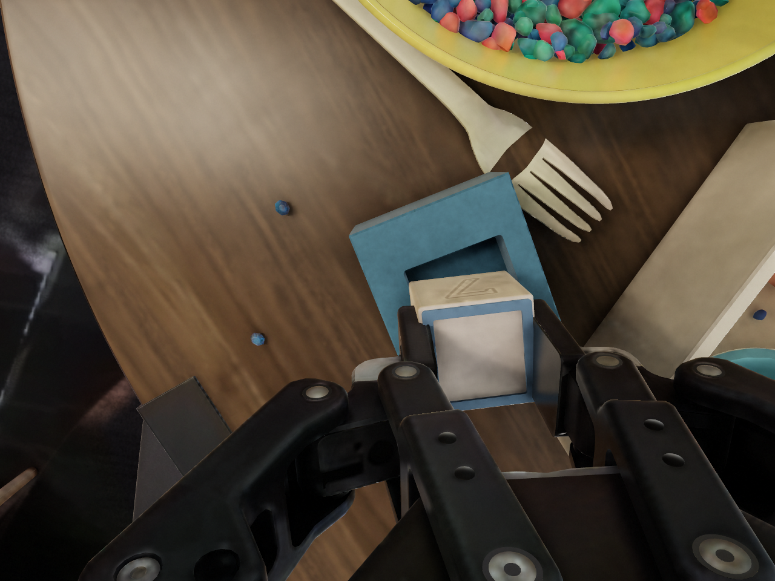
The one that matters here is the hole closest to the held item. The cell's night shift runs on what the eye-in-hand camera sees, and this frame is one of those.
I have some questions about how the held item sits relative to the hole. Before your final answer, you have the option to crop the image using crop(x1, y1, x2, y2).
crop(350, 200, 590, 440)
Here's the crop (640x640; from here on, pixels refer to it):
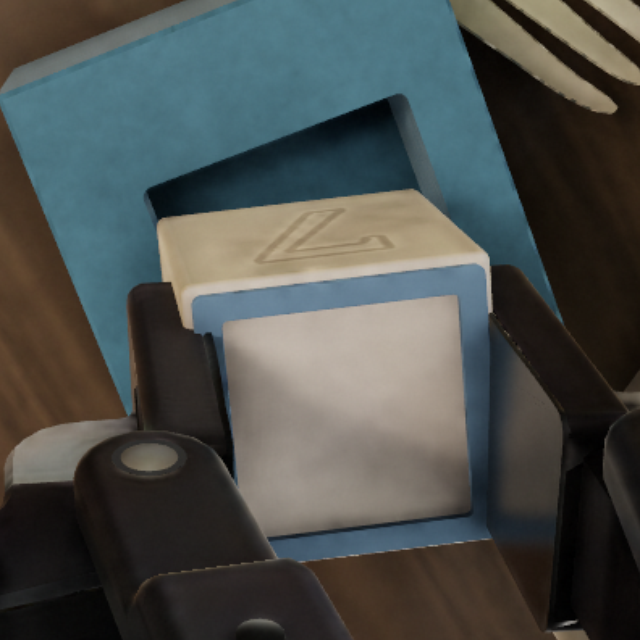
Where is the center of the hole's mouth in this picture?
(320, 269)
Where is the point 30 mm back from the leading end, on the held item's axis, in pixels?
(352, 418)
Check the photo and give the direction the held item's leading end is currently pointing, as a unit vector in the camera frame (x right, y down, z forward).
[-0.06, -0.24, 0.97]
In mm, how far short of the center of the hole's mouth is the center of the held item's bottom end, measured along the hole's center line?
Unclear from nearly end-on: probably 4 to 25 mm. A side view would settle it.
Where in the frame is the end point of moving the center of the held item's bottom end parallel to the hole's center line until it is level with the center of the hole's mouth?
(287, 306)
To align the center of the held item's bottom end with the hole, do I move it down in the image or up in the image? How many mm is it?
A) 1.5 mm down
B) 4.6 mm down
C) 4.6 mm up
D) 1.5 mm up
C
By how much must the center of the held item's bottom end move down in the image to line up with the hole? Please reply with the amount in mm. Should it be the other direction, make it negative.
-4.6
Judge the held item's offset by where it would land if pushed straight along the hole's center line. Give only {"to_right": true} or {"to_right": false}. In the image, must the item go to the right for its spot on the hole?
{"to_right": true}
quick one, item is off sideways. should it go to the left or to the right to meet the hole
to the right
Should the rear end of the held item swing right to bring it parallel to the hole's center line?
no
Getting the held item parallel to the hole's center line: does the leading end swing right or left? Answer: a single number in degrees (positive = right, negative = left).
3
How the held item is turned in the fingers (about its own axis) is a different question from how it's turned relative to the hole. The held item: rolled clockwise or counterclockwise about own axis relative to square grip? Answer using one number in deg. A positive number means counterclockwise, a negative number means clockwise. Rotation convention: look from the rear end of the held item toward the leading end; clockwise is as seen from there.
4
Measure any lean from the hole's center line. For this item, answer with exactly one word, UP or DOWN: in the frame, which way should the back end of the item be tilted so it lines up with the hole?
UP
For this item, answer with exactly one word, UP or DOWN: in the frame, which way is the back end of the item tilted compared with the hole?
DOWN
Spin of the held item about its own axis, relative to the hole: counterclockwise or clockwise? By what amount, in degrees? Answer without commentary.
clockwise, 15 degrees
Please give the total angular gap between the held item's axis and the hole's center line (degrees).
4 degrees
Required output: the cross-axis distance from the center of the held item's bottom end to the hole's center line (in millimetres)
6.0 mm
